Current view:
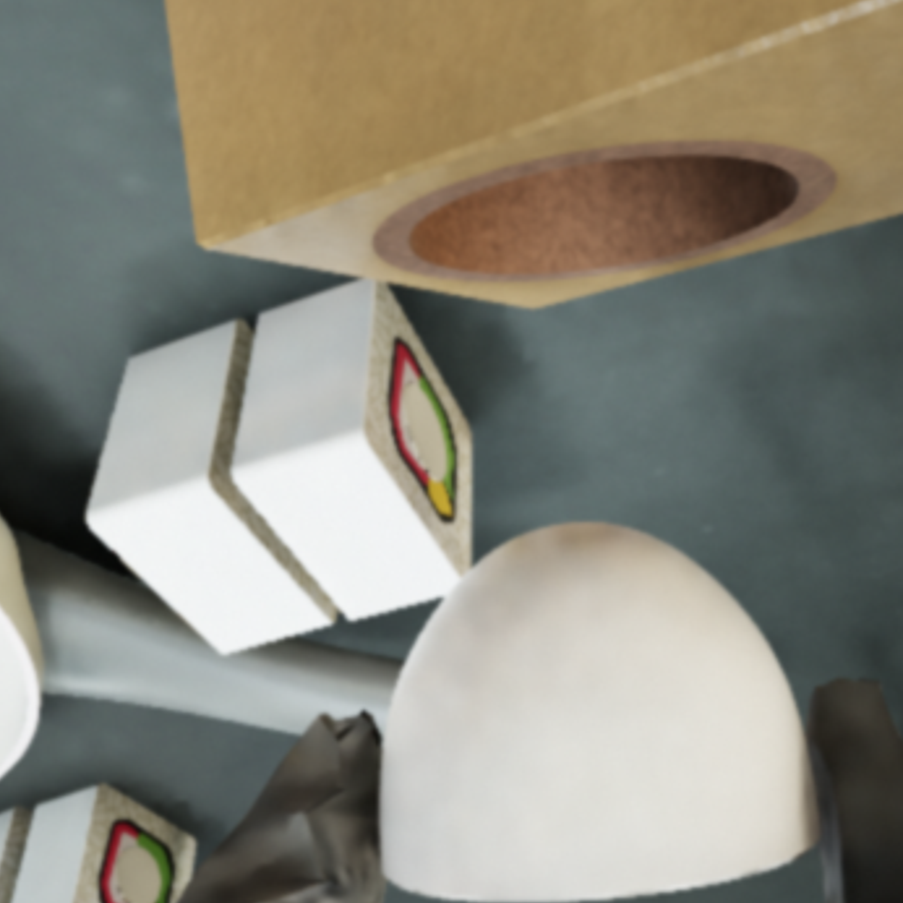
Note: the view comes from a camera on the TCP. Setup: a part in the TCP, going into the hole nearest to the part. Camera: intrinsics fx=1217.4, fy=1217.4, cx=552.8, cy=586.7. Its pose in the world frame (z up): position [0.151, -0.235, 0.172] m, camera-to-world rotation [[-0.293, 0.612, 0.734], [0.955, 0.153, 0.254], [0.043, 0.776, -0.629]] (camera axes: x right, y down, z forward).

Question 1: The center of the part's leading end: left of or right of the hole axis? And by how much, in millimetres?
6.4 mm left
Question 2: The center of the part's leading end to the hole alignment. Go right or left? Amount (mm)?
6.4 mm right
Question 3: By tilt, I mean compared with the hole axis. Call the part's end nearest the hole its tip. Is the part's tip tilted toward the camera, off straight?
No.
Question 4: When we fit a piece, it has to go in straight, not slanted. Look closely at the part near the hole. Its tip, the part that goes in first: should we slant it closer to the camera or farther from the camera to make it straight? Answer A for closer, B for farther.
A
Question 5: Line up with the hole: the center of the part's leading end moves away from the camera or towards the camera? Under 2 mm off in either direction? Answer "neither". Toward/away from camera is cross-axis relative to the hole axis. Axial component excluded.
away
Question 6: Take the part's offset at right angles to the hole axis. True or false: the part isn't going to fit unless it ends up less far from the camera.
False
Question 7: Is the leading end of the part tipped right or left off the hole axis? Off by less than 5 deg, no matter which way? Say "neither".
neither
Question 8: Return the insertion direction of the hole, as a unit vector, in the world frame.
[-0.59, -0.28, -0.76]
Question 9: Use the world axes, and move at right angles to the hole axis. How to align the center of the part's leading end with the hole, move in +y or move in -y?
+y
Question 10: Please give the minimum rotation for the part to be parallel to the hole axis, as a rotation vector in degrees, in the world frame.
[-2, 2, 1]
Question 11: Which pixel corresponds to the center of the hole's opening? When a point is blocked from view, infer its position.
[602, 223]
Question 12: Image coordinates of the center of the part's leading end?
[571, 523]
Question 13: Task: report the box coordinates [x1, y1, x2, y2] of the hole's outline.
[408, 155, 798, 274]
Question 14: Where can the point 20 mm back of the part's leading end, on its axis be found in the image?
[590, 742]
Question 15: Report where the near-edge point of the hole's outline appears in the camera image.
[601, 161]
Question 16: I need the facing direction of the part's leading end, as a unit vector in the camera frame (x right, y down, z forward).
[-0.09, -1.00, 0.03]
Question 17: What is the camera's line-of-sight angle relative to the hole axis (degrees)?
75
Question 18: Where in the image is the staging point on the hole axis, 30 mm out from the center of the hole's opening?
[639, 523]
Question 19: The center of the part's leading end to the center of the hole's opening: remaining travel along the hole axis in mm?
29.4 mm
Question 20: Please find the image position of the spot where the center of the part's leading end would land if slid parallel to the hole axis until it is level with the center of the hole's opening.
[531, 201]
